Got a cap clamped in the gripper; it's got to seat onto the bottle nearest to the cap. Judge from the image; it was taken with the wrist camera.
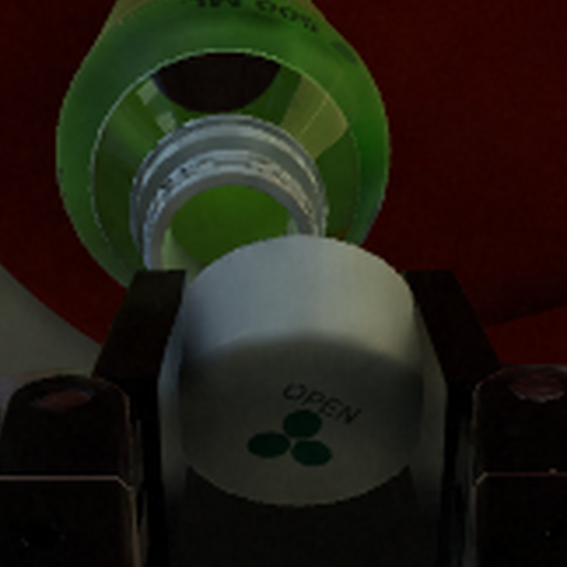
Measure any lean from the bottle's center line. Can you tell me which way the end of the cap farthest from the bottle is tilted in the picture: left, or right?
Left
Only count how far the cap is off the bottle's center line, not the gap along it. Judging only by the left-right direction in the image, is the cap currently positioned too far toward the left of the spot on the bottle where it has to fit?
No
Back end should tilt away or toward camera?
toward
